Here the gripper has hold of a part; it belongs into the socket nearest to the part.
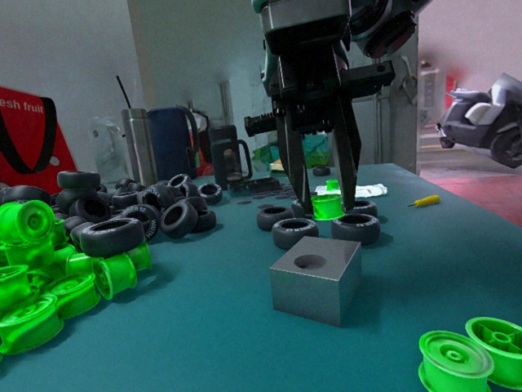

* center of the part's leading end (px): (328, 216)
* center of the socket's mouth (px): (310, 261)
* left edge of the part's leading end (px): (312, 217)
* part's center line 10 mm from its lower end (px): (326, 200)
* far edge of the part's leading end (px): (327, 212)
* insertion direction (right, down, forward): [0.10, 0.97, 0.20]
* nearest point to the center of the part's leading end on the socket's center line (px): (307, 217)
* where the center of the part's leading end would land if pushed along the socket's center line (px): (330, 260)
